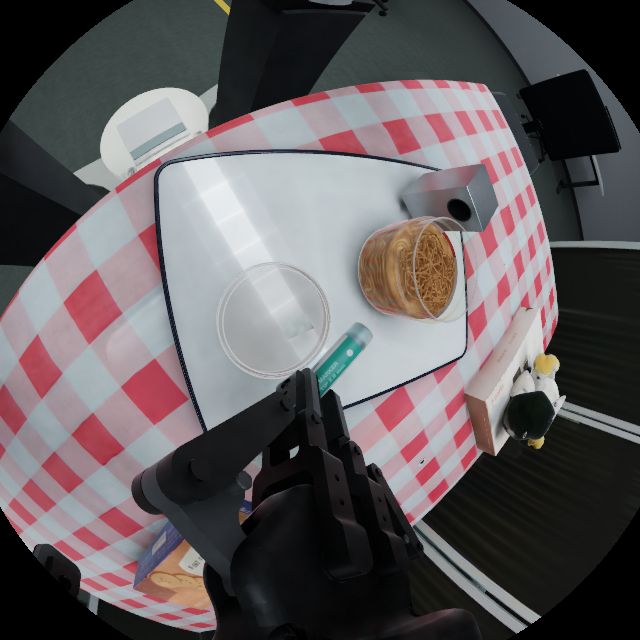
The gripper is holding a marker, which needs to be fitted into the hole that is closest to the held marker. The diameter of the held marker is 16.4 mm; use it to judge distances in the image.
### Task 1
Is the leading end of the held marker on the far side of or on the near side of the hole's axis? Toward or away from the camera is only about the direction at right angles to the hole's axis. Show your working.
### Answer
Leading end at (364, 329), hole at (459, 210)
Gap along the axis ≈ 126.7 mm
Pushed straight in, it lands at (455, 215)
Its miss has a component of 6.2 px to the far side
Scale that way ≈ 0.85 px/mm
Offset = 6.2 / 0.85 = 7.3 mm
=> far side

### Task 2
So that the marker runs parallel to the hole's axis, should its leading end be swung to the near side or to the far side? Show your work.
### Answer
If it were straight, the marker would be seen about 75° from end-on
It's seen about 72° from end-on
Its tail end leans 75 - 72 = 3° to the near side, so its leading end points to the far side
=> near side

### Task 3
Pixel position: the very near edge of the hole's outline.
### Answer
(464, 203)

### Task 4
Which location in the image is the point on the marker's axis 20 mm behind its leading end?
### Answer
(343, 353)

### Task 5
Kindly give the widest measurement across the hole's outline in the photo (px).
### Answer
25

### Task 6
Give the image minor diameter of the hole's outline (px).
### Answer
17

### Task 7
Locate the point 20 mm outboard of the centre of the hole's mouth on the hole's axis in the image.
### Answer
(449, 223)

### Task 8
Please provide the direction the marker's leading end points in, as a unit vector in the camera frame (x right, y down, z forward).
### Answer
[0.67, -0.71, 0.22]

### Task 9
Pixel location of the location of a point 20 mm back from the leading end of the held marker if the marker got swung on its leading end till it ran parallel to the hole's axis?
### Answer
(344, 353)

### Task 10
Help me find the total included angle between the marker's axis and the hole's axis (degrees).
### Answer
3
